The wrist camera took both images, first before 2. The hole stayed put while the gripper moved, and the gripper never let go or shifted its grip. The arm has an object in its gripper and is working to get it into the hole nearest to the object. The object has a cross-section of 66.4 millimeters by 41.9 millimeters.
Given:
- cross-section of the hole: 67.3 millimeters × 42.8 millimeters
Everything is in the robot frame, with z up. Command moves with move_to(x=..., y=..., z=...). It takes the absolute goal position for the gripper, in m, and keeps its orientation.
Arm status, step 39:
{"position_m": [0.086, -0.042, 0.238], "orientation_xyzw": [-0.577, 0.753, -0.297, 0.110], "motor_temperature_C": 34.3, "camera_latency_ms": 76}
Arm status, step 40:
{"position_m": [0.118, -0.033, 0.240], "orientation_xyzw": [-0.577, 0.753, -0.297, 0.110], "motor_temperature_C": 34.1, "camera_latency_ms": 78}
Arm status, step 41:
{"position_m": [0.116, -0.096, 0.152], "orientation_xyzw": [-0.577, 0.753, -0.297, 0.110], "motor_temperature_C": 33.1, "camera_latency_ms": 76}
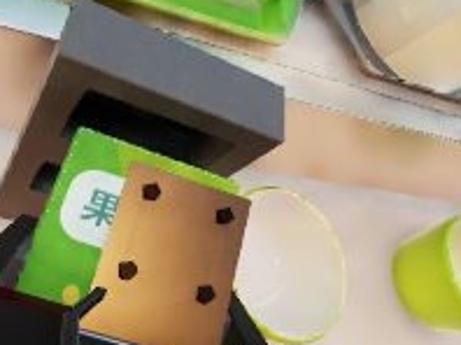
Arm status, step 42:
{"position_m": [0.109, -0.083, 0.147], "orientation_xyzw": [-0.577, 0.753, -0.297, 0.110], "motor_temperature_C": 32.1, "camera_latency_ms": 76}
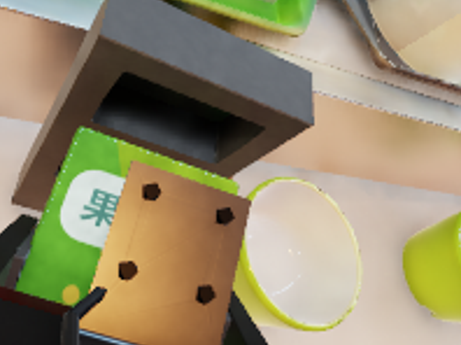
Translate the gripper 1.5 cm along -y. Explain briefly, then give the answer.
Now at [0.109, -0.083, 0.147]
Move by [0.000, -0.015, 0.000]
x: 0.109 + 0.000 = 0.109
y: -0.083 - 0.015 = -0.098
z: 0.147 + 0.000 = 0.147
So: move_to(x=0.109, y=-0.098, z=0.147)
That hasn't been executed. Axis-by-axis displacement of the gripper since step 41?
[-0.007, 0.013, -0.005]
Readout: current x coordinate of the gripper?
0.109 m
